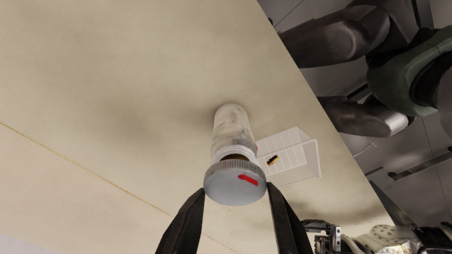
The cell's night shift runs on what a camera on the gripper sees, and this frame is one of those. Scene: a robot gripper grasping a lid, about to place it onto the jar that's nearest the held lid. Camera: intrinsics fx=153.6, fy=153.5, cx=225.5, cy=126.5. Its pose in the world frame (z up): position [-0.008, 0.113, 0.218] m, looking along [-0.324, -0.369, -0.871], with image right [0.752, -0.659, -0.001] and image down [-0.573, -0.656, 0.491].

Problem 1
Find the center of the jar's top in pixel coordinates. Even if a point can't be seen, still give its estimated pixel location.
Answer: [234, 167]

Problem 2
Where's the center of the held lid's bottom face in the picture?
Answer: [234, 180]

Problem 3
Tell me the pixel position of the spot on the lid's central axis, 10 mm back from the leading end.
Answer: [234, 191]

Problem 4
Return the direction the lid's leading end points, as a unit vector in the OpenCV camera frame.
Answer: [0.04, -0.57, 0.82]

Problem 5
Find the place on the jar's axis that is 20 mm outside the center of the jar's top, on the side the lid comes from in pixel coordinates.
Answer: [235, 184]

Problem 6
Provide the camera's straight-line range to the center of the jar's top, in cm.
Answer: 15.3 cm

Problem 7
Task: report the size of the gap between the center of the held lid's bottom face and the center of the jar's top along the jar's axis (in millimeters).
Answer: 19.8 mm

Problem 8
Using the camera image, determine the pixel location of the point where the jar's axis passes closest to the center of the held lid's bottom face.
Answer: [235, 184]

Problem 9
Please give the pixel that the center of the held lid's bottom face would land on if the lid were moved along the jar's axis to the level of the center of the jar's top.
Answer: [233, 163]

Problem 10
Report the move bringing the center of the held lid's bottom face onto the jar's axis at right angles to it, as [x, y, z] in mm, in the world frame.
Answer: [-3.3, -4.5, 0.0]

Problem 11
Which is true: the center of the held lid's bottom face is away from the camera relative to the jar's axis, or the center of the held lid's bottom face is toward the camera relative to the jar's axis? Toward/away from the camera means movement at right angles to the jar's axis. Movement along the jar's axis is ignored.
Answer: Toward

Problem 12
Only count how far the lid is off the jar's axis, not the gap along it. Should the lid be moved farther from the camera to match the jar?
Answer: Yes

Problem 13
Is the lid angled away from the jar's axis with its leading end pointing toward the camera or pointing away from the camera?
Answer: Toward

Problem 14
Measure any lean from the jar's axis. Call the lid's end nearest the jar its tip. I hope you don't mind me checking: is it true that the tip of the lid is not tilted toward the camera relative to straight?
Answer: No

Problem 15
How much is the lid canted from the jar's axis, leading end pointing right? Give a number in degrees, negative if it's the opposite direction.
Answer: 3

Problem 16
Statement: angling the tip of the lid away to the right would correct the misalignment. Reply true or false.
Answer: false

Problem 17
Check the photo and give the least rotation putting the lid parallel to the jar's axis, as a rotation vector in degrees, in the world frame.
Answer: [-3, 5, 0]

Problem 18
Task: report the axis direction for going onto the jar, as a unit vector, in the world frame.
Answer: [0.00, 0.00, -1.00]

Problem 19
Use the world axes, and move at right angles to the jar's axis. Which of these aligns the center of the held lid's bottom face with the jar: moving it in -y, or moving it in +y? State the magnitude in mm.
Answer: -y, 4.5 mm

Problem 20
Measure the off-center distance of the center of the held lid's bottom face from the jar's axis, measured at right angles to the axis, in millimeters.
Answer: 5.5 mm
